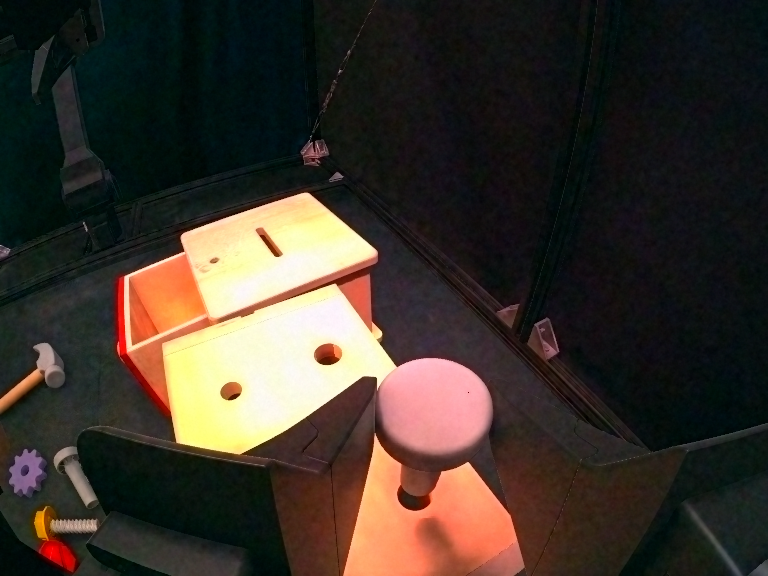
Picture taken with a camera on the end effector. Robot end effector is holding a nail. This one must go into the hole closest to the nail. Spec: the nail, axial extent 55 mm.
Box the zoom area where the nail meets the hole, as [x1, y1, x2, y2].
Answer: [330, 396, 510, 576]
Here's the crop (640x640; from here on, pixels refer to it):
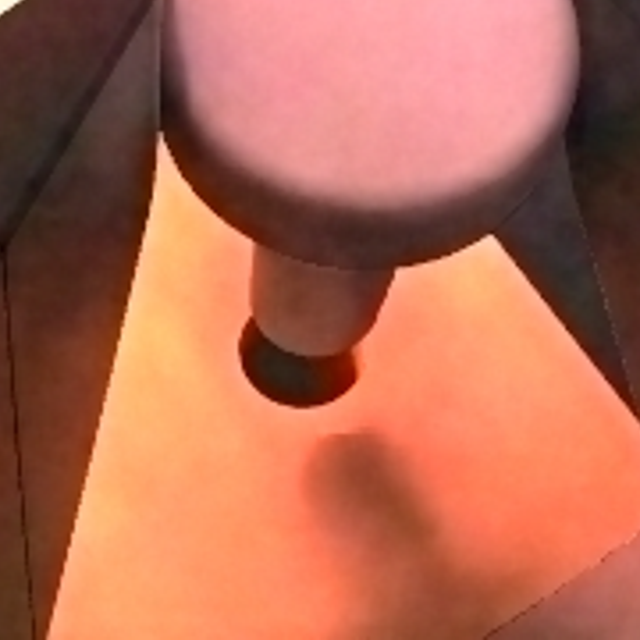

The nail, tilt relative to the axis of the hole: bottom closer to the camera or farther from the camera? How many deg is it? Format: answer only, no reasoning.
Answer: 1° closer

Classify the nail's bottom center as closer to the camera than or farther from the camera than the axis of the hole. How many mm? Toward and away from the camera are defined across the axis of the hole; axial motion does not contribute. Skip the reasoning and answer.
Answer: 3.0 mm closer

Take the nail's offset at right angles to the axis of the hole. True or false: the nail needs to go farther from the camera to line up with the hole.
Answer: True
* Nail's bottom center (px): [314, 298]
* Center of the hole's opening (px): [302, 349]
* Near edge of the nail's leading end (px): [302, 357]
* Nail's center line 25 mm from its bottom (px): [337, 197]
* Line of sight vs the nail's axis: 23°
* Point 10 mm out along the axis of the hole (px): [308, 322]
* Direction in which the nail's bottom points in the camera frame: [-0.01, 0.78, 0.63]
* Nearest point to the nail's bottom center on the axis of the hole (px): [318, 273]
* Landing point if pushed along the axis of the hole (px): [299, 371]
